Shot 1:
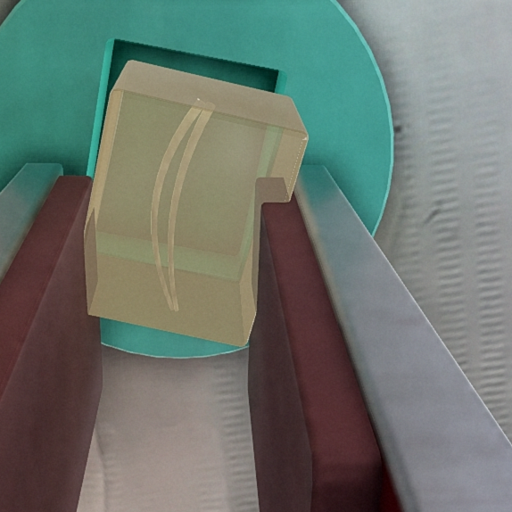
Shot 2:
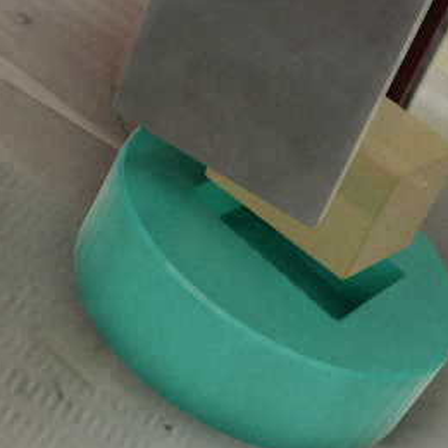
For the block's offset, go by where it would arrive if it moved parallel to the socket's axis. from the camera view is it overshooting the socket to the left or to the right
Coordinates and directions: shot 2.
to the left
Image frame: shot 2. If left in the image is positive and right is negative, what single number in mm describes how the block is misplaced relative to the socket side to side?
+0.7 mm
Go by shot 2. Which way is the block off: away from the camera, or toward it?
toward
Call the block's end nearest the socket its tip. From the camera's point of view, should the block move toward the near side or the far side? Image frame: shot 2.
Toward the far side.
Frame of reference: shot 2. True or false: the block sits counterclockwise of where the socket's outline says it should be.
False.
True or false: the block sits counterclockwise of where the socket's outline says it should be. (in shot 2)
False.
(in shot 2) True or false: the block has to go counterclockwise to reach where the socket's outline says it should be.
True.
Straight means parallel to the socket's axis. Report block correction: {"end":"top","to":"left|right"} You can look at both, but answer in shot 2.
{"end":"top","to":"right"}
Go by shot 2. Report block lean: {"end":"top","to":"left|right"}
{"end":"top","to":"left"}
